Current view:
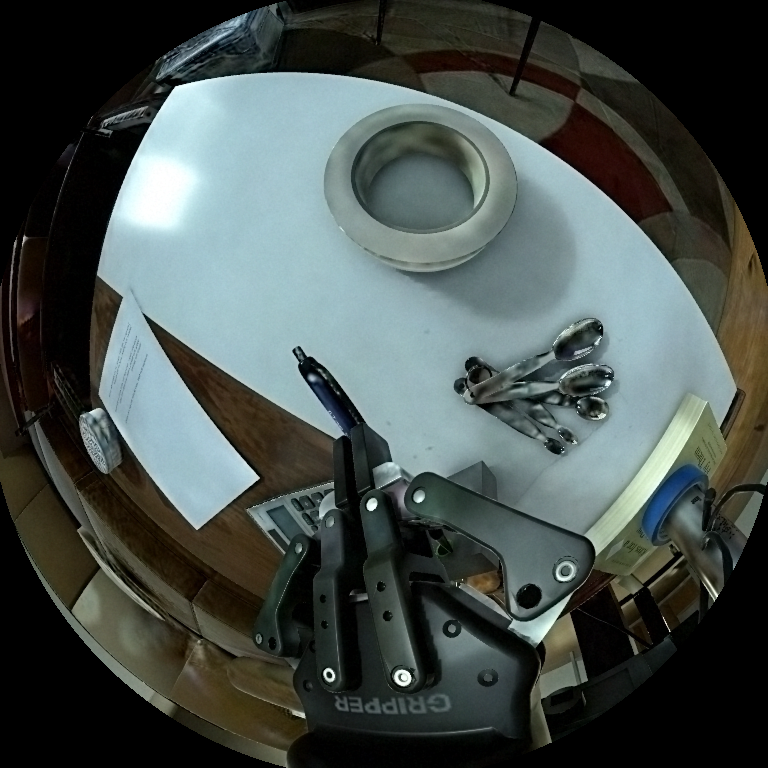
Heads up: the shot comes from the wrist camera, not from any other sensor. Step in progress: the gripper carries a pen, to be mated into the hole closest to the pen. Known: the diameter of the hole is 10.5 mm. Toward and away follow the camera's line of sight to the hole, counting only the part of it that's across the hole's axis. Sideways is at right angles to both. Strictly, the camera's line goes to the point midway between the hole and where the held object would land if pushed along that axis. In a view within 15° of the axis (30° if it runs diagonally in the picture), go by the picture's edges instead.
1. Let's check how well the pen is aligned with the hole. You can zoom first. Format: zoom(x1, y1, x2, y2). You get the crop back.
zoom(400, 520, 500, 620)
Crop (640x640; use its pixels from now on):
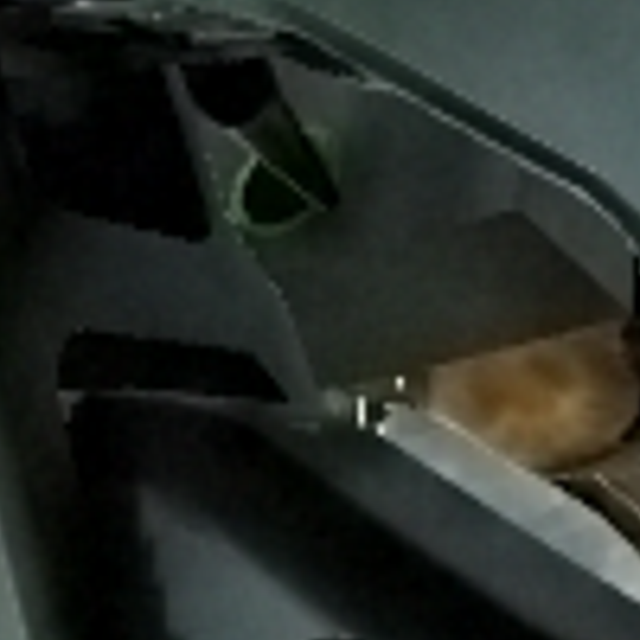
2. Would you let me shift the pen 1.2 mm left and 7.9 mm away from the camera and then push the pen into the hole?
No. Tilt the pen's rear end 6 degrees left and 3 degrees toward the camera, pivoting on its leading end. Then make that move, and slide it straight in.
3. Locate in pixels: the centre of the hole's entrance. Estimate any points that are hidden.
(286, 180)
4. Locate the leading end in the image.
(334, 205)
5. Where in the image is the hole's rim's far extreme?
(260, 157)
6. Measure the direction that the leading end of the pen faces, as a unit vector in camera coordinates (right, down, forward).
[0.58, 0.81, 0.05]
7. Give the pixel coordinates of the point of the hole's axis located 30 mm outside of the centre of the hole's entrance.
(100, 14)
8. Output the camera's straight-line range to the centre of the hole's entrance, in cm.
17.9 cm
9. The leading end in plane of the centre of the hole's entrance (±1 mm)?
Yes
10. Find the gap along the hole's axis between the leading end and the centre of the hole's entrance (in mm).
0.1 mm
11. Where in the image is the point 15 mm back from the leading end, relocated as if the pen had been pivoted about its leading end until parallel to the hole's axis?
(245, 127)
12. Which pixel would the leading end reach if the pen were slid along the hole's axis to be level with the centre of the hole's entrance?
(335, 206)
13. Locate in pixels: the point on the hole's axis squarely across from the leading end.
(285, 179)
